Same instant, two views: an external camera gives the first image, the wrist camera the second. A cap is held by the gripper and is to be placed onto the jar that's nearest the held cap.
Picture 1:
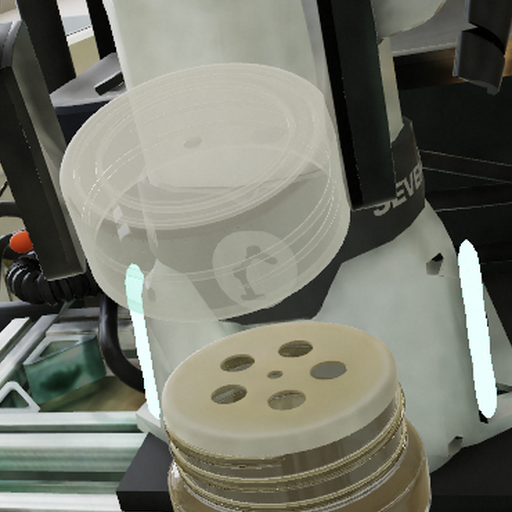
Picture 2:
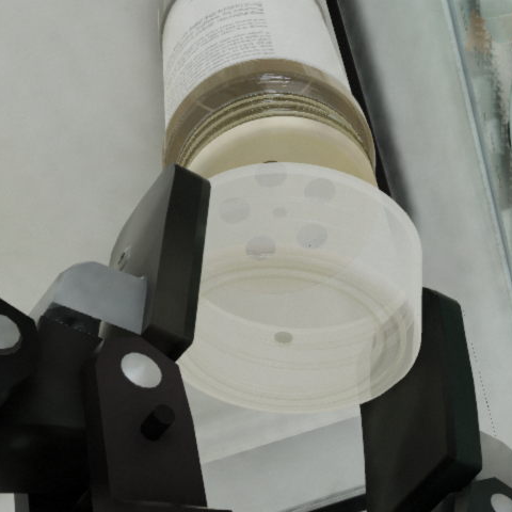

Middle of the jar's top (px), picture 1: (274, 373)
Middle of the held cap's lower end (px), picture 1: (215, 226)
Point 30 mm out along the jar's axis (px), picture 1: (238, 208)
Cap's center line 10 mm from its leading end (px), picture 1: (202, 179)
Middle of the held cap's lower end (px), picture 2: (293, 253)
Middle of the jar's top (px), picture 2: (279, 213)
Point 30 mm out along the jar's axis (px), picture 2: (298, 305)
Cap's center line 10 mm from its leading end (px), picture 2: (287, 299)
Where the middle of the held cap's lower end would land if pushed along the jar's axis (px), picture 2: (277, 178)
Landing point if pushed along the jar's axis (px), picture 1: (246, 361)
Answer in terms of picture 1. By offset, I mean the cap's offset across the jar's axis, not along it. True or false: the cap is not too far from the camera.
False
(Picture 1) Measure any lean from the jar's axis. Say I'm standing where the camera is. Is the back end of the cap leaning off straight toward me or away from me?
Toward
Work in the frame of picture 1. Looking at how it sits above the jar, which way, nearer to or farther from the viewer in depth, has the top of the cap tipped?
Toward the viewer
